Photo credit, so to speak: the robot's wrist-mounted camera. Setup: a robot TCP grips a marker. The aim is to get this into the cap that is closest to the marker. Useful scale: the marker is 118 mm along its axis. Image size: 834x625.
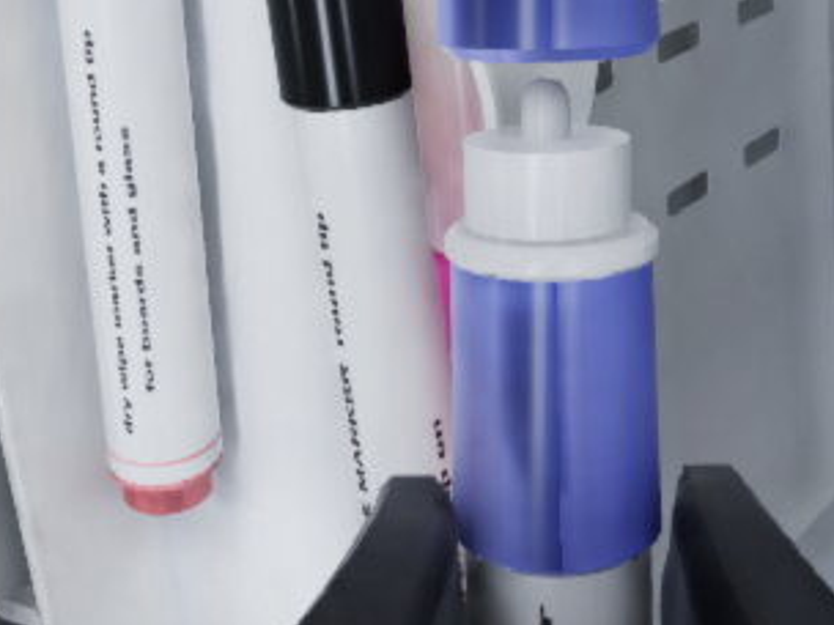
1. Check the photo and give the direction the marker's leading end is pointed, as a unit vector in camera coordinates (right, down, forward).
[-0.03, -0.98, -0.17]

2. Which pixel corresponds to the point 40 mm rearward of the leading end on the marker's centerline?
(554, 546)

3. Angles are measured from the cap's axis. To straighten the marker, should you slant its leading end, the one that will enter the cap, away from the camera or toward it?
away

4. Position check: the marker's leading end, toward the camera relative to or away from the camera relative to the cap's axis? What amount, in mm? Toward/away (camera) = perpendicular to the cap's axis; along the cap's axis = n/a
Can't tell exactly from this view: somewhere between 5 mm toward and 6 mm away. I'd look again from closer, or from another side.

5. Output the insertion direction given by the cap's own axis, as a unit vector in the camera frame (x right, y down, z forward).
[-0.03, -0.99, -0.14]

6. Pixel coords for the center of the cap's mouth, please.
(549, 53)

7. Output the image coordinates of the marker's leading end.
(544, 77)

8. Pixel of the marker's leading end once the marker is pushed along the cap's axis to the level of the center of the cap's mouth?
(544, 52)
